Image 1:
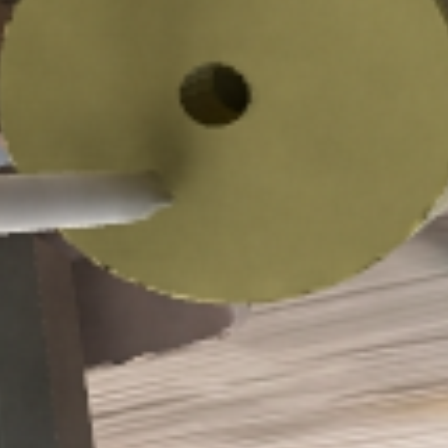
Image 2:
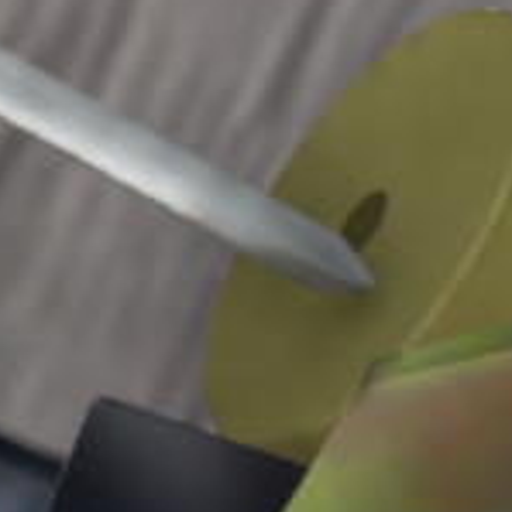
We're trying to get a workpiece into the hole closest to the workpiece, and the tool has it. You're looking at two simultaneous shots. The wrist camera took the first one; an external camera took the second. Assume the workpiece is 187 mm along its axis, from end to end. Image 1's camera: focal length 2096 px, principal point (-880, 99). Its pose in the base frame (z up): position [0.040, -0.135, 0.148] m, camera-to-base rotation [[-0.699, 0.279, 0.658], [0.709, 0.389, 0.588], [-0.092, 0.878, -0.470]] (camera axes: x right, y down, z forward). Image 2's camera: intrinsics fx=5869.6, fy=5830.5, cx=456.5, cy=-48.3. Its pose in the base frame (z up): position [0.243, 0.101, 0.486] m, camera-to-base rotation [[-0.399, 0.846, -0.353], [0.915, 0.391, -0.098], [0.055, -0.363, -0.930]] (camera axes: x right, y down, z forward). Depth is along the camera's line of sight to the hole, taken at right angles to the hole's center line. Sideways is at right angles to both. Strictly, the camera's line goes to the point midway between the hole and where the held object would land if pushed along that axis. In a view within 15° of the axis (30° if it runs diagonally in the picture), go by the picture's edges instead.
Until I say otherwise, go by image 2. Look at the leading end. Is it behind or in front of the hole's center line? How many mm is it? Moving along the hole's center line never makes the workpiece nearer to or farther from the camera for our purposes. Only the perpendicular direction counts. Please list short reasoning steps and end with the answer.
Image 2: leading end at (370, 287), hole at (362, 223)
Image 1: leading end at (165, 193), hole at (214, 95)
Let g be the gap along the axis, d the offset away from image 2's camera, and s the offset downward in image 2
s ≈ 3.9 mm
In image 2 it looks -3.3 mm out along the axis: 0.92 g + 0.4 d = -3.3
In image 1 it looks 7.1 mm across the axis (down is positive): -0.9 d - 0.45 s = 7.1
Solving: g = 0.7 mm, d = -9.8 mm
So: 9.8 mm in front

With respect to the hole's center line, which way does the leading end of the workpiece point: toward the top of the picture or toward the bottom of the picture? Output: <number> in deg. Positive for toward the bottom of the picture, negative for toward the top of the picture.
-4

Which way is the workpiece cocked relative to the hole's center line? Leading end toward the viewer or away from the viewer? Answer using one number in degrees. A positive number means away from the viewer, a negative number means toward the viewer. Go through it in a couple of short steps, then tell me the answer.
Leading end at (370, 287)
30 mm back along its center line: (43, 107)
If it were straight, that would be at (67, 92)
The difference has a component of 15.4 px away from the viewer
At about 4.54 px/mm, that's 15.4 / 4.54 = 3.4 mm
Its tail end leans asin(3.4 / 30) = 7° that way, so its leading end points toward the viewer
So: -7
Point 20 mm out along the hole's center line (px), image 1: (153, 119)
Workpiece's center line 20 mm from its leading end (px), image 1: (87, 199)
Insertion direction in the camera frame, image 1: [0.66, -0.11, 0.75]
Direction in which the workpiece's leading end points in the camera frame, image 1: [0.71, 0.01, 0.71]
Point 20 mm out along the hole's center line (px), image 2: (166, 96)
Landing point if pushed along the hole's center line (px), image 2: (377, 292)
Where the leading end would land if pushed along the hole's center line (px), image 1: (167, 192)

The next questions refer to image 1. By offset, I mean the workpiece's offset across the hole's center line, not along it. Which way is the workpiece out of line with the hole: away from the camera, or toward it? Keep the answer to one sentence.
It is out of line away from the camera.
